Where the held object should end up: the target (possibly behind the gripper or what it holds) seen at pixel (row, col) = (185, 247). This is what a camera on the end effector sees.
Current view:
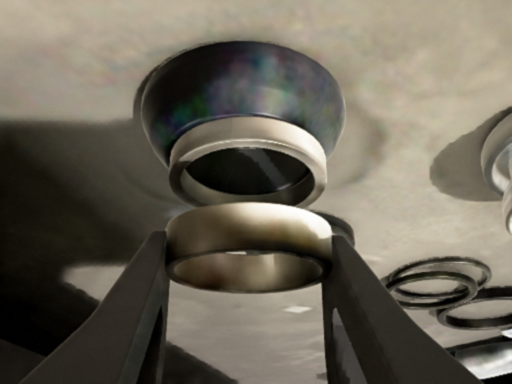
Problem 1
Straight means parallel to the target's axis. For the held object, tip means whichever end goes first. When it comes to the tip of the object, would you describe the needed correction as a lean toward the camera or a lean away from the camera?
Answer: Away

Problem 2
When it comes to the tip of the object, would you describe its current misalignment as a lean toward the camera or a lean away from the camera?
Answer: Toward

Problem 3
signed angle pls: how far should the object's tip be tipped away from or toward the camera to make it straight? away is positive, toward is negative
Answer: +7°

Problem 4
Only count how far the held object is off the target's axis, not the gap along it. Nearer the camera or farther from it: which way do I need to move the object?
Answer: Farther from it.

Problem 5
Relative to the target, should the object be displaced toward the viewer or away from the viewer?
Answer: Away from the viewer

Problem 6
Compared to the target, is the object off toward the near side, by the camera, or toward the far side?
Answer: Toward the near side, 2.8 mm.
